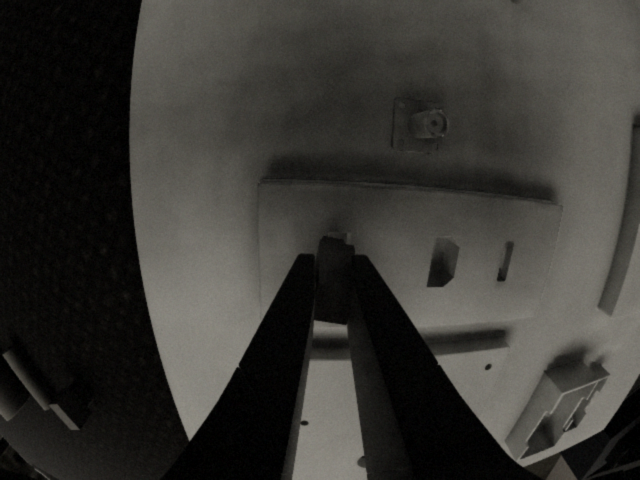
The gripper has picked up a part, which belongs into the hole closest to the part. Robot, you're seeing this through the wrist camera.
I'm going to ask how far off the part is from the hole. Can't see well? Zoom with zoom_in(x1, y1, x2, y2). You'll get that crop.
zoom_in(270, 200, 400, 330)
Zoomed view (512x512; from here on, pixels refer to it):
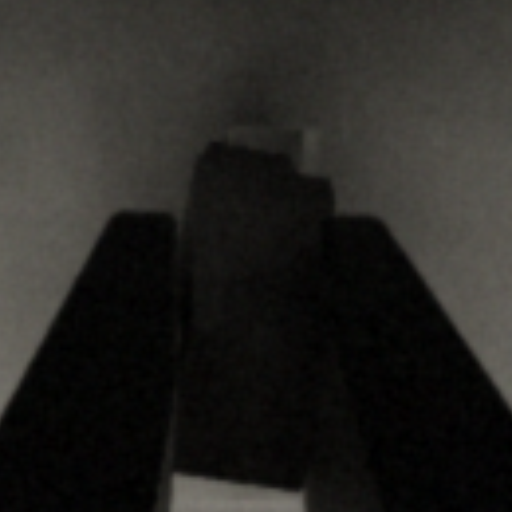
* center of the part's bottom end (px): (224, 258)
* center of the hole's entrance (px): (267, 243)
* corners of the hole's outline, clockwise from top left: (227, 126), (322, 129), (304, 351), (215, 349)
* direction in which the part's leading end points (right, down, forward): [-0.03, -0.28, 0.96]
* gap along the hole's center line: 2.8 mm
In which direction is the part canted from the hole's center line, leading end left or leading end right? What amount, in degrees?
0 degrees
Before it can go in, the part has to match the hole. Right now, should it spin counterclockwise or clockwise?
counterclockwise
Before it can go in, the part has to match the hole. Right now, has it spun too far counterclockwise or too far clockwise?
clockwise
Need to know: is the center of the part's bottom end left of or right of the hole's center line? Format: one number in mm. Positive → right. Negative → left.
-3.6
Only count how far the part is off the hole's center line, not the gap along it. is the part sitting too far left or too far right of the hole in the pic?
too far left
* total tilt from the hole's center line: 1 degree
